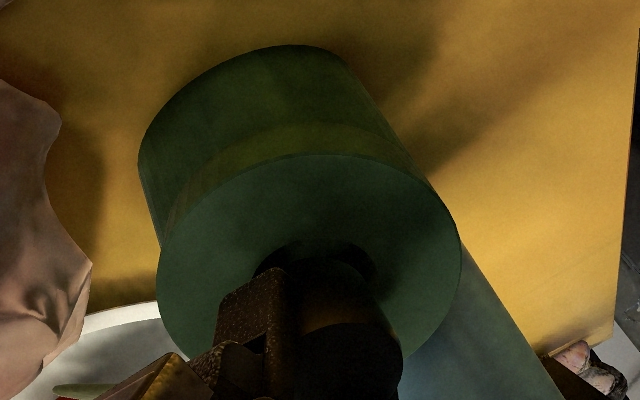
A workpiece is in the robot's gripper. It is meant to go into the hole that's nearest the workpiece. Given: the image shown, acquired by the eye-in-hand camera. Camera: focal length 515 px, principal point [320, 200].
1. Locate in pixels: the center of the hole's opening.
[315, 291]
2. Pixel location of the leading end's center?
[308, 312]
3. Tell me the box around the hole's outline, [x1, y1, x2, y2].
[249, 237, 379, 339]
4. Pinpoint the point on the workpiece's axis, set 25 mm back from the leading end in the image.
[333, 373]
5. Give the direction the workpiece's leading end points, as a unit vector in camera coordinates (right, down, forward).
[-0.26, -0.41, 0.87]
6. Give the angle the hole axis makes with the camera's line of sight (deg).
41°
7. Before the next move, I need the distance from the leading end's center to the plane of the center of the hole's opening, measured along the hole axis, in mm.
3.8 mm
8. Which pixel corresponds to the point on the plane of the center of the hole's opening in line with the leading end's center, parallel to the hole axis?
[307, 303]
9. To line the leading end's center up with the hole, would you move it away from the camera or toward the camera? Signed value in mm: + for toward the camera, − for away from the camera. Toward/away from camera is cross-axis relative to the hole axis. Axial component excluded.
3.9
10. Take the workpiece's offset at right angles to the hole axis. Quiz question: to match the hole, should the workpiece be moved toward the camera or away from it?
Toward it
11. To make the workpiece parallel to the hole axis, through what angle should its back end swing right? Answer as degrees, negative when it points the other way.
-7
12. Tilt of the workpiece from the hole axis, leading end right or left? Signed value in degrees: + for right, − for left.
-7
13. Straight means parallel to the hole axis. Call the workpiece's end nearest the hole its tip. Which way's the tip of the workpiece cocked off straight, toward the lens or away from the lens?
Away
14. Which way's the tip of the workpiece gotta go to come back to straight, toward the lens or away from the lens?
Toward
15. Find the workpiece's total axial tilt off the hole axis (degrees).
8°
